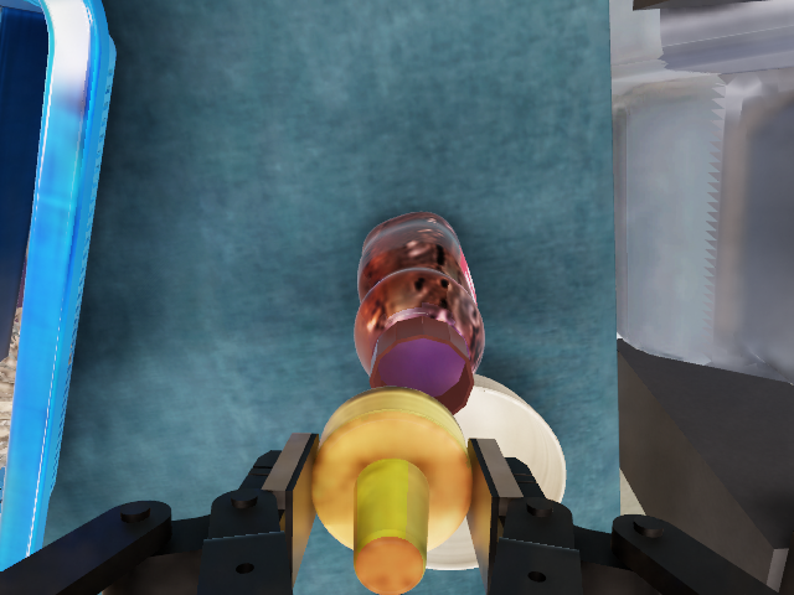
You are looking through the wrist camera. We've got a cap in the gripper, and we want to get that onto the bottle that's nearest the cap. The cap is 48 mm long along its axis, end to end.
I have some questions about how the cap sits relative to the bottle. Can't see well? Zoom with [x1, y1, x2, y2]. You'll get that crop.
[160, 195, 560, 595]
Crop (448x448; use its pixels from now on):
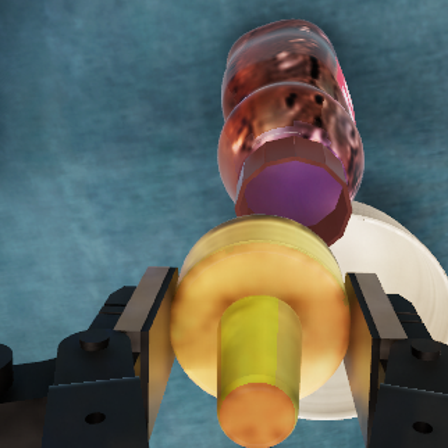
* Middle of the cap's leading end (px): (260, 288)
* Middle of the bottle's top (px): (293, 209)
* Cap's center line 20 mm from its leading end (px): (259, 332)
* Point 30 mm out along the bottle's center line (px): (297, 268)
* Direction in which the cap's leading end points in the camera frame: [0.01, -0.21, 0.98]
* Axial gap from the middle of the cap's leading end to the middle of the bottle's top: 35 mm
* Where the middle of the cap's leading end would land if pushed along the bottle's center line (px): (262, 217)
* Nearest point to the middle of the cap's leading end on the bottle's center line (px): (298, 280)
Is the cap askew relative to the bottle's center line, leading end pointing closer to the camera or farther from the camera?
Farther
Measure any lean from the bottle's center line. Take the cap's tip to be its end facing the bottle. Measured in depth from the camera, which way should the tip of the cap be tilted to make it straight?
Toward the camera
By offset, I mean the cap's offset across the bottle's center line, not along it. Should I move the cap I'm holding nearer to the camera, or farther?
I should move it nearer.
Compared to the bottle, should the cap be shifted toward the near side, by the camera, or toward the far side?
Toward the near side, 2 mm.
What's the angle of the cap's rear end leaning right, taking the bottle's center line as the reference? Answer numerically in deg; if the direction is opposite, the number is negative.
0.4
